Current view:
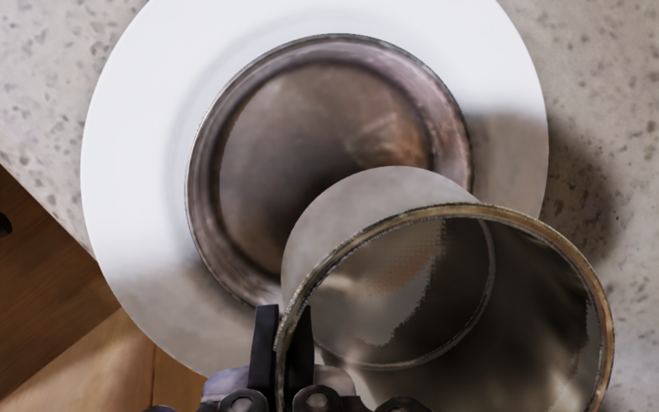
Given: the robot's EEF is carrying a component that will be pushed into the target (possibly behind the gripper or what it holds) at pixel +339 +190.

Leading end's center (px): (390, 272)
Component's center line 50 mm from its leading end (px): (421, 327)
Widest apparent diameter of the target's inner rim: 291 px
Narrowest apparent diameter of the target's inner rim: 271 px
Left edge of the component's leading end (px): (282, 276)
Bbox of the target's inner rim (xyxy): [190, 40, 470, 322]
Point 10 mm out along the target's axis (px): (346, 196)
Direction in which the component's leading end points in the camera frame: [-0.10, -0.25, 0.96]
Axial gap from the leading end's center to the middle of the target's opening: 25.2 mm
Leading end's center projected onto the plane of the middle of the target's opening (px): (370, 252)
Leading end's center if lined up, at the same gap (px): (357, 205)
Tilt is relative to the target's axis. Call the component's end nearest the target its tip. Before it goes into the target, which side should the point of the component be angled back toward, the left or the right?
It should be angled back toward the left.
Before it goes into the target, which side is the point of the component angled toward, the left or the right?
It's angled toward the right.
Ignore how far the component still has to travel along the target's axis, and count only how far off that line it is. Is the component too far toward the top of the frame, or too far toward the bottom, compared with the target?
Too far toward the bottom
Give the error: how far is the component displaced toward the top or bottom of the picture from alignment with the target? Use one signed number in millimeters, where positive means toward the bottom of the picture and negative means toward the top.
+30.4 mm
